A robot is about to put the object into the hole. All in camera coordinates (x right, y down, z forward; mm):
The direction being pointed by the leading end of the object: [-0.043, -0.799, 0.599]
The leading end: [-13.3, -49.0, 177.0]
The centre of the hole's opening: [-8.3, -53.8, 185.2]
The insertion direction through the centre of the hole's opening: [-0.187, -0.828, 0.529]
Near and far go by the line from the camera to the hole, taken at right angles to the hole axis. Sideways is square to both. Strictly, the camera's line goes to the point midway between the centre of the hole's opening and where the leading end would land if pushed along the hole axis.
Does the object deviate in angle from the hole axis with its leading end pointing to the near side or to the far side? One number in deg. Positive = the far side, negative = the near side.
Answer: 5
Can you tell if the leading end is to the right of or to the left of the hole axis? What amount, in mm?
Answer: Left, 5.9 mm
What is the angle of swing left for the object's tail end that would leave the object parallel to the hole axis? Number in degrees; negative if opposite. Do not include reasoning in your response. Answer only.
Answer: -8
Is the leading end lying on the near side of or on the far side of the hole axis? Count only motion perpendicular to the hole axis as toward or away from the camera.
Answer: Near side
